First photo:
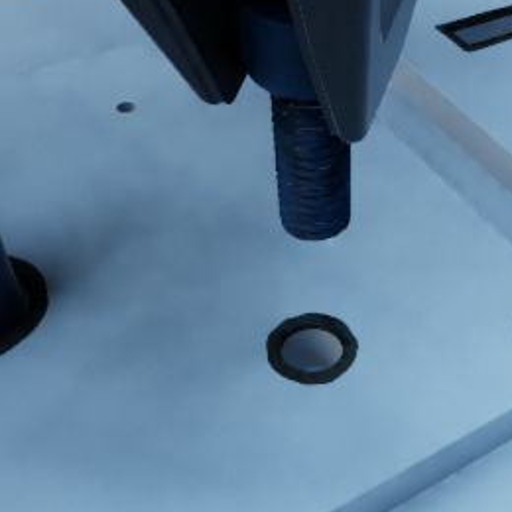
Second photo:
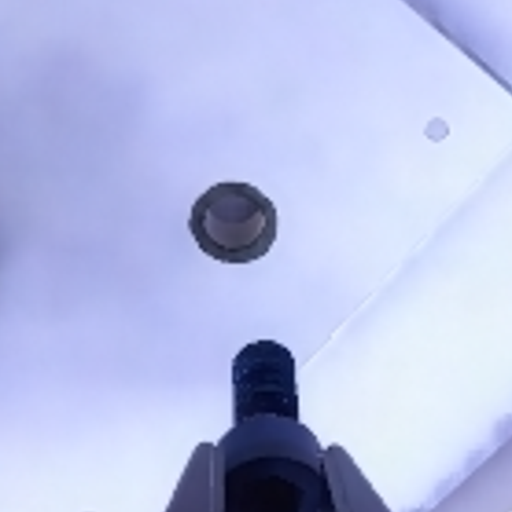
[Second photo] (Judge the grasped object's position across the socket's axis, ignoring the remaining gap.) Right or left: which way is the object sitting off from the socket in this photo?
right
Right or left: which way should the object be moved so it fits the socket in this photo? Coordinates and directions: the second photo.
left
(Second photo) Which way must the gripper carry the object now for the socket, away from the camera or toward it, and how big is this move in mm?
Toward the camera, 6 mm.
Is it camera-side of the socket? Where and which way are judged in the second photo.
No.
